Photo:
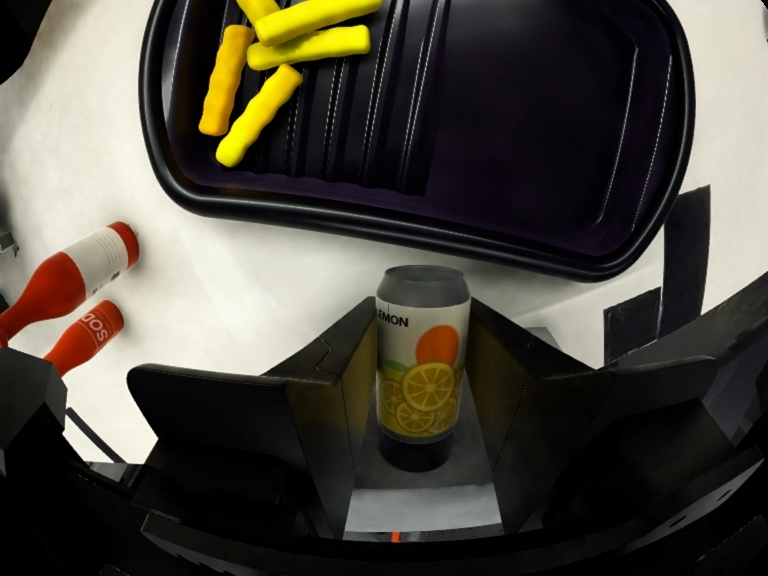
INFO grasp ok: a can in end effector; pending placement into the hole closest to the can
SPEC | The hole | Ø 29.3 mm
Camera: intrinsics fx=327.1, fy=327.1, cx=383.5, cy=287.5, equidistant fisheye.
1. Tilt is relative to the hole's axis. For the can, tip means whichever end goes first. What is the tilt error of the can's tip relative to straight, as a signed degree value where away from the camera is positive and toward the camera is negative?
-12°

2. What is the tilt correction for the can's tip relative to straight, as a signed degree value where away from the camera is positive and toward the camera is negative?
+12°

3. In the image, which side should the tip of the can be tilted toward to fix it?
Left

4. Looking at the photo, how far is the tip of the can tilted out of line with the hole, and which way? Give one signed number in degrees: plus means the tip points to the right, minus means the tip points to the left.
2°

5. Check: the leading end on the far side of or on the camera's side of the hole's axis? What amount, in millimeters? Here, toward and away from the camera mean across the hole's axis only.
1.8 mm to the far side

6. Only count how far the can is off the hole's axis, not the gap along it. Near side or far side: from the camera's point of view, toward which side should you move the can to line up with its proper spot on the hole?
Near side

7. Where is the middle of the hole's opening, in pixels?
(415, 439)

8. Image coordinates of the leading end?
(417, 419)

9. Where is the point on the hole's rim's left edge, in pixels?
(376, 434)

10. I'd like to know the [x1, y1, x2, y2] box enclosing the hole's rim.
[376, 410, 454, 472]

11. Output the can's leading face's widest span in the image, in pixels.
79

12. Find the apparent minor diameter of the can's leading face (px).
48

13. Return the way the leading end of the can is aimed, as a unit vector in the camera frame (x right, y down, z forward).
[0.00, 0.97, 0.25]

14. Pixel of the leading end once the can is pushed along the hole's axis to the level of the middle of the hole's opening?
(415, 435)

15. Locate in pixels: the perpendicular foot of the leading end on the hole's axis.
(417, 423)
